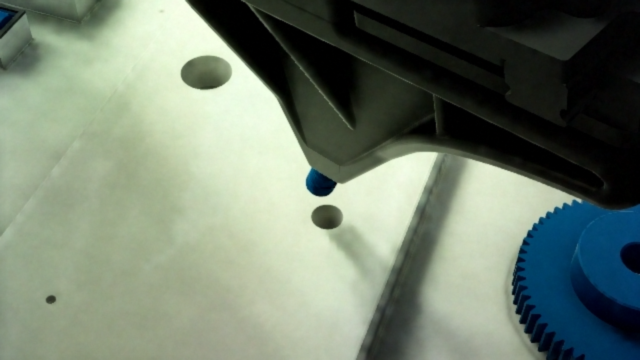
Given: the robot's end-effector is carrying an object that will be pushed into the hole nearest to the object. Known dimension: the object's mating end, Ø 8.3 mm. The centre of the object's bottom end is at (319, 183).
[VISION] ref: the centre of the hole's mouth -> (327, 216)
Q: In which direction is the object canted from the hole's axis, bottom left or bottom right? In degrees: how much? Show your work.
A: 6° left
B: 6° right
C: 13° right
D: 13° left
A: Bottom at (319, 183)
10 mm back along its center line: (328, 168)
If it were straight, that would be at (320, 159)
The difference has a component of 8.3 px right
At about 3.71 px/mm, that's 8.3 / 3.71 = 2.2 mm
Its upper end leans asin(2.2 / 10) = 13° that way, so its bottom points left
Final answer: D

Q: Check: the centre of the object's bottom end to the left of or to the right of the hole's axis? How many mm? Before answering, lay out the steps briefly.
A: Bottom at (319, 183), hole at (327, 216)
Gap along the axis ≈ 10.9 mm
Pushed straight in, it lands at (319, 209)
Its miss has a component of 8.2 px left
Scale that way ≈ 3.49 px/mm
Offset = 8.2 / 3.49 = 2.3 mm
Final answer: 2.3 mm left

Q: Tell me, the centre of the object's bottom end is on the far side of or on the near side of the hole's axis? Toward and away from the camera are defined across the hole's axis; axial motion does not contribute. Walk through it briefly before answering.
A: Bottom at (319, 183), hole at (327, 216)
Gap along the axis ≈ 10.9 mm
Pushed straight in, it lands at (319, 209)
Its miss has a component of 7.3 px to the far side
Scale that way ≈ 2.68 px/mm
Offset = 7.3 / 2.68 = 2.7 mm
Final answer: Far side

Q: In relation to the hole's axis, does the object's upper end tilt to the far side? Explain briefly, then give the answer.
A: Bottom at (319, 183)
10 mm back along its center line: (328, 168)
If it were straight, that would be at (320, 159)
The difference has a component of 7.3 px to the near side
At about 2.72 px/mm, that's 7.3 / 2.72 = 2.7 mm
Its upper end leans asin(2.7 / 10) = 16° that way, so its bottom points to the far side
Final answer: No

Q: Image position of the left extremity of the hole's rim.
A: (311, 216)

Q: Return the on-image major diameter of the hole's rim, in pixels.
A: 32

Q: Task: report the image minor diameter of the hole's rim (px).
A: 24

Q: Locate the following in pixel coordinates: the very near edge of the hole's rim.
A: (327, 229)

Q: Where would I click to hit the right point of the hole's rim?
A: (343, 217)

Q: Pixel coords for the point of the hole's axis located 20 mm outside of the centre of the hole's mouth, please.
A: (328, 169)

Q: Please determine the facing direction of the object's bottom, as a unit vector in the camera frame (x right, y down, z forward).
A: [-0.23, 0.42, 0.88]

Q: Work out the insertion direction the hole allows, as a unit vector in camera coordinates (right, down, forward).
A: [-0.01, 0.67, 0.74]
